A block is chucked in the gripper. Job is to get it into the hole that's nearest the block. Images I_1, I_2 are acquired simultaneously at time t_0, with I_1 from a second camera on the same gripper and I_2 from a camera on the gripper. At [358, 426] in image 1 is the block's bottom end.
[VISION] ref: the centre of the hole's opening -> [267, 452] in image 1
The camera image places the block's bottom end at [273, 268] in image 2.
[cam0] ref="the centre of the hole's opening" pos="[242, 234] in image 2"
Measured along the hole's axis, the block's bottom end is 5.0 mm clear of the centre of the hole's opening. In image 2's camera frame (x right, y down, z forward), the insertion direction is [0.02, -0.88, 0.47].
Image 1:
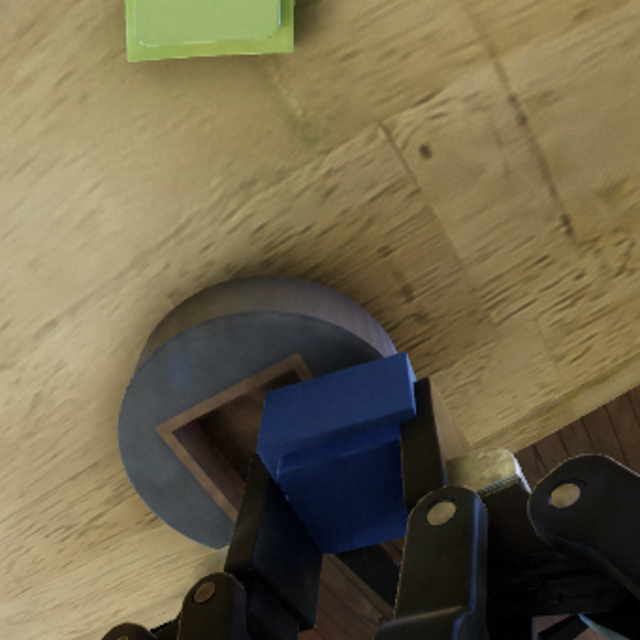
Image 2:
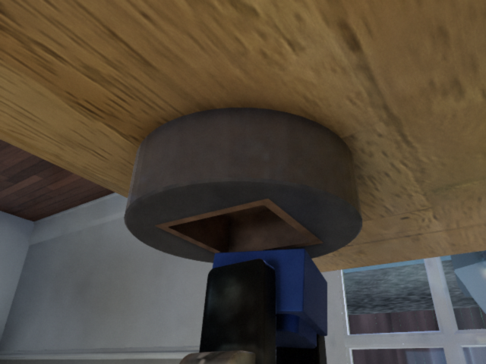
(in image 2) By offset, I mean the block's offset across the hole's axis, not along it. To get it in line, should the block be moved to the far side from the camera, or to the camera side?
To the camera side, 20.7 mm.
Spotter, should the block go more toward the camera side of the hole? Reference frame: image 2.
Yes
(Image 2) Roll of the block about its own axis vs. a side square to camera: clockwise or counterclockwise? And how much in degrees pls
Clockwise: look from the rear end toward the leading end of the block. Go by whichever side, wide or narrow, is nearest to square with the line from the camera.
20.9 deg counterclockwise
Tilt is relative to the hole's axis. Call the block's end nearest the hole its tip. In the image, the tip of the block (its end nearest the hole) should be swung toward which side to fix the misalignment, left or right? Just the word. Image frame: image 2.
left
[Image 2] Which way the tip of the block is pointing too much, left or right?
It points too much to the right.
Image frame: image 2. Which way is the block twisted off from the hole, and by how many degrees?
Clockwise, 8.0°
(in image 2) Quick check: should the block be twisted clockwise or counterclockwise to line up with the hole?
counterclockwise
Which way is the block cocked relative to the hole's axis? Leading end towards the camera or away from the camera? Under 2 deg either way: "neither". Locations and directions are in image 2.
away
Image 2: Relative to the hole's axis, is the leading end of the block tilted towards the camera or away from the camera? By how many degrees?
4.7 deg away
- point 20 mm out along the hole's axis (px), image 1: [267, 507]
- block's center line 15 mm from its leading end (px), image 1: [359, 472]
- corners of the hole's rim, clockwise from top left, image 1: [170, 431], [292, 368], [361, 470], [247, 523]
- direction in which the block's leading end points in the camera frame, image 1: [-0.04, -0.57, 0.82]
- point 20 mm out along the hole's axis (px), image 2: [241, 300]
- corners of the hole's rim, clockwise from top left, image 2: [167, 226], [263, 204], [312, 241], [228, 255]
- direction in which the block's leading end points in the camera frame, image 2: [0.12, -0.83, 0.54]
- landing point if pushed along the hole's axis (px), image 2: [273, 254]
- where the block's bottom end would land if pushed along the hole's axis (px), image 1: [356, 414]
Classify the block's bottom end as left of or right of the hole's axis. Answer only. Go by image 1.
right
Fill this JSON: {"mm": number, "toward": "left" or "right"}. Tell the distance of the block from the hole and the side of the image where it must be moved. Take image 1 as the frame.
{"mm": 21.2, "toward": "left"}
